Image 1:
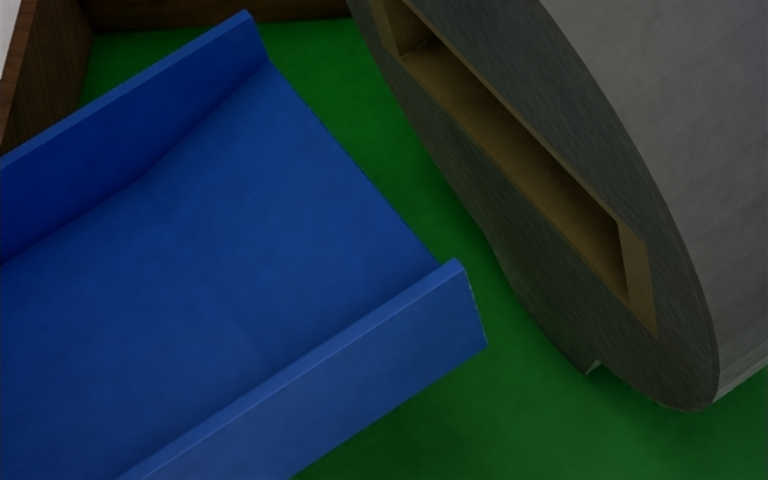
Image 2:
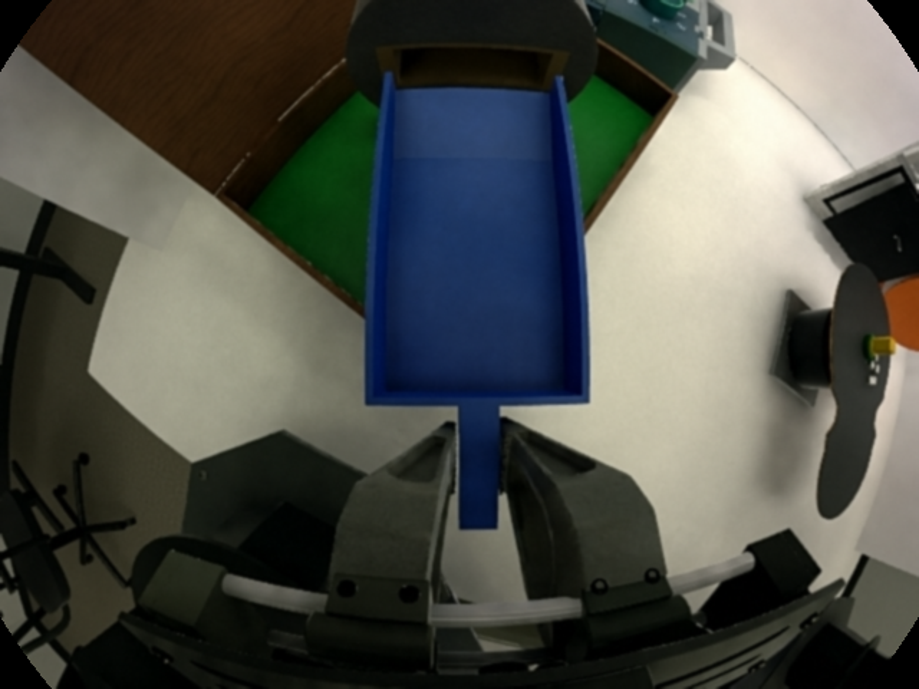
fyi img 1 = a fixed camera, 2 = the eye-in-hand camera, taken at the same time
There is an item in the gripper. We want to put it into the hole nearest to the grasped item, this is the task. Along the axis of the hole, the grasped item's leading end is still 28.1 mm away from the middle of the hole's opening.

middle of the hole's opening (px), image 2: (472, 65)
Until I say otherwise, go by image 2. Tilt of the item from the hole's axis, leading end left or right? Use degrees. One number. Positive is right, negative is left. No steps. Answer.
1
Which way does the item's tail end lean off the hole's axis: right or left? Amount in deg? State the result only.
left, 1°
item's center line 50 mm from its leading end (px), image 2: (475, 176)
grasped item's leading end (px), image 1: (362, 170)
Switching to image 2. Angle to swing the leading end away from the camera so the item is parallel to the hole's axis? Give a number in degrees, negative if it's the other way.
-1
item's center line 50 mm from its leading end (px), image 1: (133, 315)
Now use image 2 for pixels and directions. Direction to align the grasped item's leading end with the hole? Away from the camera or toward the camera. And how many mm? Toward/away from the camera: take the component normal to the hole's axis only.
away, 12 mm
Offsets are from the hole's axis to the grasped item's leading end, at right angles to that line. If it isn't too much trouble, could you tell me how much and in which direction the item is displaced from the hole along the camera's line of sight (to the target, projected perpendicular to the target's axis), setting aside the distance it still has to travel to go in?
12 mm toward the camera
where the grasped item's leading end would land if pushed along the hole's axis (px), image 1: (484, 90)
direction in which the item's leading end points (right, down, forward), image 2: [0.00, -1.00, 0.05]
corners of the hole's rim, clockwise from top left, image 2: (392, 49), (553, 53), (541, 87), (398, 84)
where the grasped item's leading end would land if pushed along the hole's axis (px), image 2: (471, 50)
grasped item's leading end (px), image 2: (473, 87)
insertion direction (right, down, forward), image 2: [-0.01, -1.00, 0.04]
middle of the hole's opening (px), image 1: (497, 131)
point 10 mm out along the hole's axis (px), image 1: (455, 159)
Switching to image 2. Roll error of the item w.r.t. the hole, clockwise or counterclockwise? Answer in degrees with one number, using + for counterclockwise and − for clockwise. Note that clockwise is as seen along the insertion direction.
1
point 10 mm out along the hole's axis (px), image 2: (473, 78)
